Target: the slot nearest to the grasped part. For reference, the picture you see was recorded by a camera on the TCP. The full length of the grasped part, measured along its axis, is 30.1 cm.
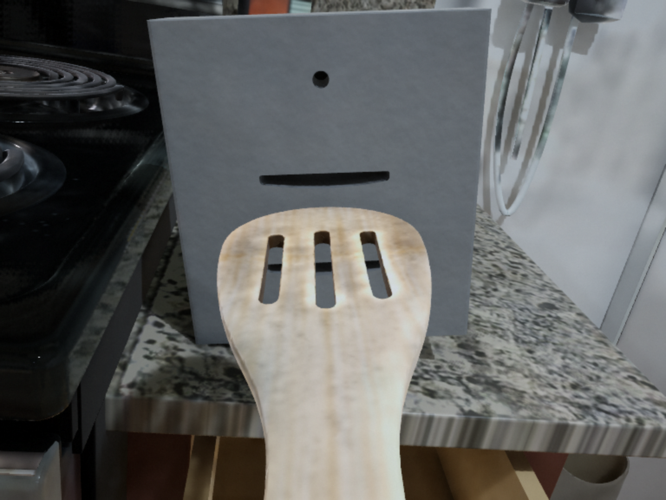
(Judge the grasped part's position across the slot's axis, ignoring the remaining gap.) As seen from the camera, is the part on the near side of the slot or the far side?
near
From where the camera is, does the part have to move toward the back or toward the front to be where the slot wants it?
back
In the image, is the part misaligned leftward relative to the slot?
Yes
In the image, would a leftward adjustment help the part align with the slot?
No
